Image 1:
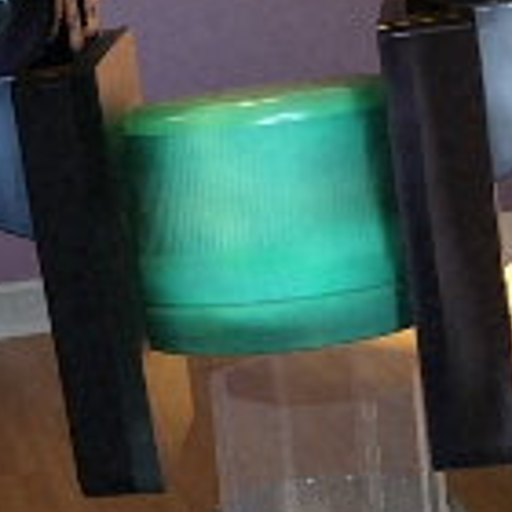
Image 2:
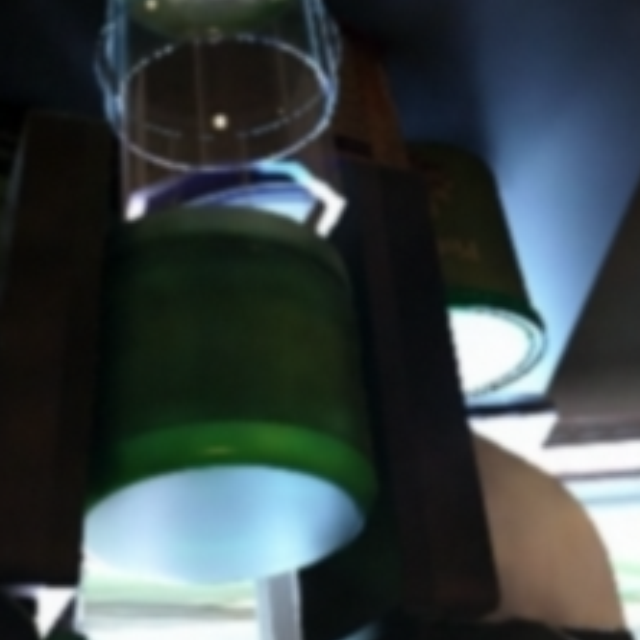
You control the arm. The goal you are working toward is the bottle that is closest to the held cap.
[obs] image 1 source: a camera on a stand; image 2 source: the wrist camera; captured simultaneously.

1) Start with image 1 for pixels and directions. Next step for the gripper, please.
Tilt the held cap's tail end 6 degrees nearer to the camera, pivoting on its leading end. Shift the held cap 2.4 mm to the right and 2.8 mm further from the camera. Then guide it straight on.
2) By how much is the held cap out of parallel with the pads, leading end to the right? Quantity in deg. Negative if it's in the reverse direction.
-1
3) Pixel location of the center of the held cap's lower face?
(287, 327)
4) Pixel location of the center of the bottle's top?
(320, 376)
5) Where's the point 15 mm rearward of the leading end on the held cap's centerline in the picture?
(267, 155)
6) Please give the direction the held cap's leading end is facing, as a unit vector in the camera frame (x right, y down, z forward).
[0.14, 0.98, 0.12]
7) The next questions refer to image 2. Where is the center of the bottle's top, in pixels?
(232, 221)
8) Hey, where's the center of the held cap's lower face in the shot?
(204, 291)
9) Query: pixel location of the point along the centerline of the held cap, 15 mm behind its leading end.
(214, 455)
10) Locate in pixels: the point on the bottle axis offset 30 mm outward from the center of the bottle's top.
(262, 584)
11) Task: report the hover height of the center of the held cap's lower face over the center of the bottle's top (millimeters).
5.5
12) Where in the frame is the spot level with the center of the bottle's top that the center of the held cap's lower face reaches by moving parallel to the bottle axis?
(201, 236)
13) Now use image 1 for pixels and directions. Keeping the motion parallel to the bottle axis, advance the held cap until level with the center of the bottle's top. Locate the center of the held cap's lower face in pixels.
(293, 387)
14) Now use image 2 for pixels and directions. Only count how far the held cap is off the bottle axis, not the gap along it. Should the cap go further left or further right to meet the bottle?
right
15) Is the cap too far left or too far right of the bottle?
left
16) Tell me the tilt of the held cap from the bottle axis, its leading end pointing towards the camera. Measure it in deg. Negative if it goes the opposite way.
-6
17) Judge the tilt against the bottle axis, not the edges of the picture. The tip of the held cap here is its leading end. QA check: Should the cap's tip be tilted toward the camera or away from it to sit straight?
The tip should be tilted 6° toward the camera.
